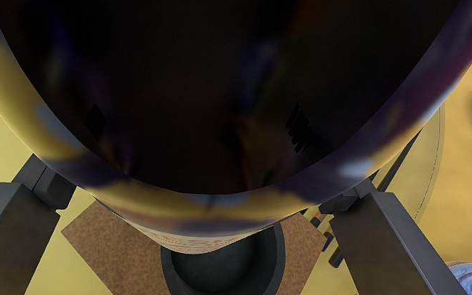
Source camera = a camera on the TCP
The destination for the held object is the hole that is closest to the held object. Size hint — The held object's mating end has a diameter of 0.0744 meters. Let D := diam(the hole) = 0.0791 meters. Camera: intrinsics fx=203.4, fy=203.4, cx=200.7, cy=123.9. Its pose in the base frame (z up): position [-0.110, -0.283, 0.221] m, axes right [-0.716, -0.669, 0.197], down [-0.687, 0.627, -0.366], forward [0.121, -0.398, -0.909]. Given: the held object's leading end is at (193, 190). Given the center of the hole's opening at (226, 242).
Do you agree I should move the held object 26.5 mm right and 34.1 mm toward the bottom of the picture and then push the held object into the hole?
Not yet. Swing the held object's rear end 7.8° right and 12.2° toward the bottom of the picture, pivoting on its leading end. Then make that move, and push it straight in.
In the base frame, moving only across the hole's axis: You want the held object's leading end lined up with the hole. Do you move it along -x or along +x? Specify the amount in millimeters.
-x, 42.6 mm
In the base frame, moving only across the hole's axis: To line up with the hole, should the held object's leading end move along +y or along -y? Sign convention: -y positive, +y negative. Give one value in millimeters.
-6.9
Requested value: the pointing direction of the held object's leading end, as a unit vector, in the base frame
[-0.24, 0.06, -0.97]
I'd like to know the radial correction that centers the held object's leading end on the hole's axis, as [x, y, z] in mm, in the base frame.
[-42.6, 6.9, 0.0]
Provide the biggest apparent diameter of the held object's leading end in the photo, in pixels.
98 px
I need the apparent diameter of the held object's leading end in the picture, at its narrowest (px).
96 px
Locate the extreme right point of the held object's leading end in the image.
(240, 189)
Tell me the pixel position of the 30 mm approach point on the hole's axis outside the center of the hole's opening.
(242, 251)
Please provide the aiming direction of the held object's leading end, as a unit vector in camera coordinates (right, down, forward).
[-0.06, 0.56, 0.83]
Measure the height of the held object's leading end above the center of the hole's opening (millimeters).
15.7 mm
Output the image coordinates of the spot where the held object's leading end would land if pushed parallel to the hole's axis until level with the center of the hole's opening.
(190, 191)
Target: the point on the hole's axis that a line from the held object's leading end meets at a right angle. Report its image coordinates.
(233, 246)
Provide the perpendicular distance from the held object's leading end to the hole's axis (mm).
43.2 mm
